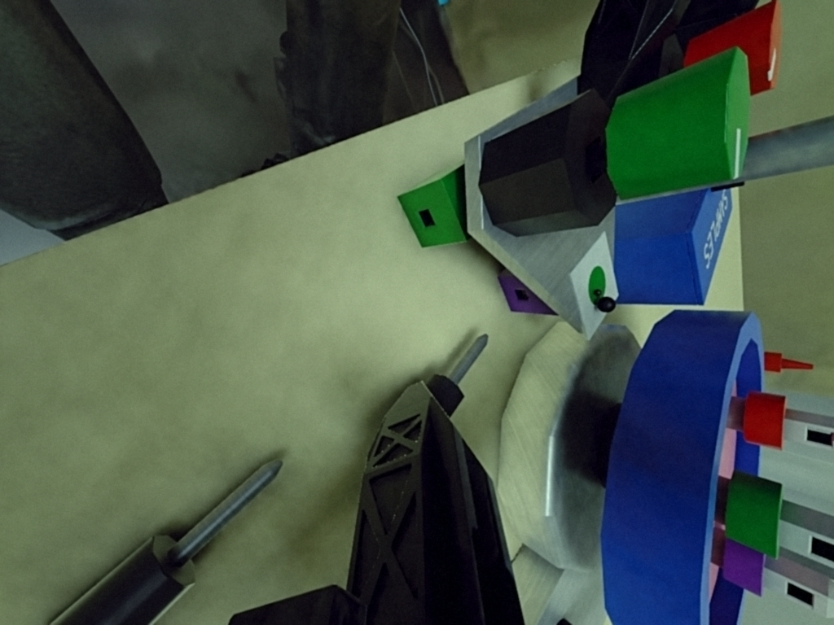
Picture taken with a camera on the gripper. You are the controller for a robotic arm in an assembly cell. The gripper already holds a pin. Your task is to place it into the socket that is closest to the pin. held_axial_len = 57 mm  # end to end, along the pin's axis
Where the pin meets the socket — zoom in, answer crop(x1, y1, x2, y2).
crop(430, 240, 580, 390)
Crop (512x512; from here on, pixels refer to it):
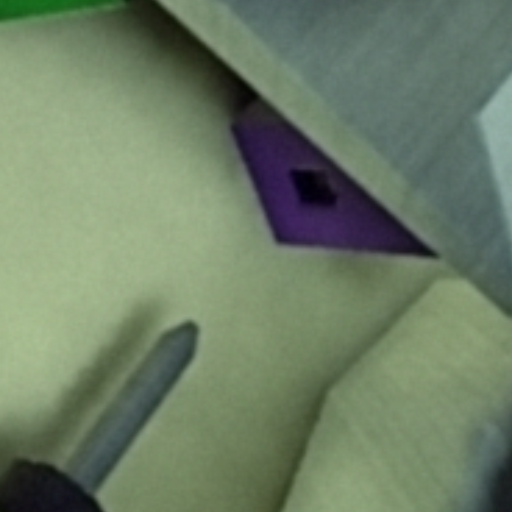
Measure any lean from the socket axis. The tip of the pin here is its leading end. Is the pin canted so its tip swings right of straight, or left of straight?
Left
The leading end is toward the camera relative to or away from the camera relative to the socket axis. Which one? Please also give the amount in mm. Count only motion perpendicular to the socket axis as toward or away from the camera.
Toward, 4.3 mm
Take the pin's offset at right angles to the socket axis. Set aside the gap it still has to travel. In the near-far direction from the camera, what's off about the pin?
It's too near the camera.
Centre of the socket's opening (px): [310, 188]
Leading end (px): [193, 324]
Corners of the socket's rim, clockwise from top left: [284, 171], [323, 170], [337, 207], [298, 206]
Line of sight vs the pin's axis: 57 degrees
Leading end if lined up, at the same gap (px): [178, 335]
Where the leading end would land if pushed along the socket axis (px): [327, 175]
